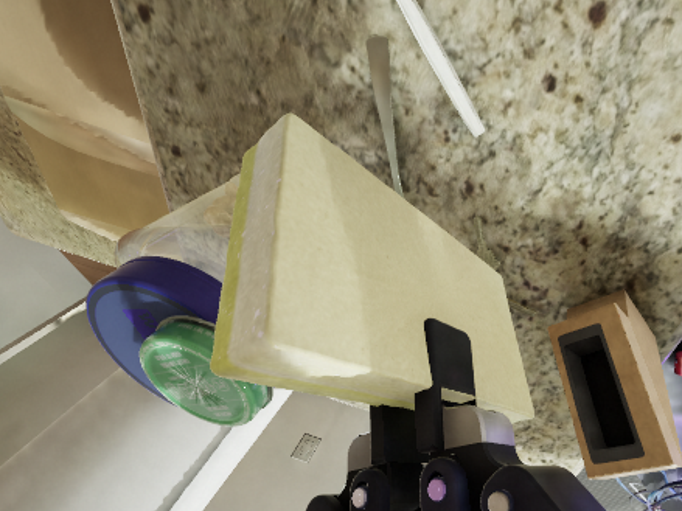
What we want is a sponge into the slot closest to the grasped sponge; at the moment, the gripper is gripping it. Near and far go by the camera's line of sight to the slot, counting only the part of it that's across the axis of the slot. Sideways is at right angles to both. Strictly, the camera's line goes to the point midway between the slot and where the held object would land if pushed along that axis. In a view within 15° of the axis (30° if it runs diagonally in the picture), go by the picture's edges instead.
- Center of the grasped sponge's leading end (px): (496, 348)
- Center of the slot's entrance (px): (596, 390)
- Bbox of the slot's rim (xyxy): [562, 333, 635, 451]
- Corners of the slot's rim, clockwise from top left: (562, 346), (599, 333), (635, 443), (592, 451)
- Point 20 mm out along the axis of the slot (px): (586, 385)
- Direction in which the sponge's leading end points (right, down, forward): [0.60, 0.32, 0.73]
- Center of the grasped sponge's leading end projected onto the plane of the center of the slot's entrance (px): (583, 391)
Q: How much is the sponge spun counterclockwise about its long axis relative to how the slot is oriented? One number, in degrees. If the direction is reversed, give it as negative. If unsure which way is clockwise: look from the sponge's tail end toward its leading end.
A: 1
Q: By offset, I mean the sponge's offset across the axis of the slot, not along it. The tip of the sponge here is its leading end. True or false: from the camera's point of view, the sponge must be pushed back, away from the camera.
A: False
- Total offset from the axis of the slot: 0.8 cm
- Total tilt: 1°
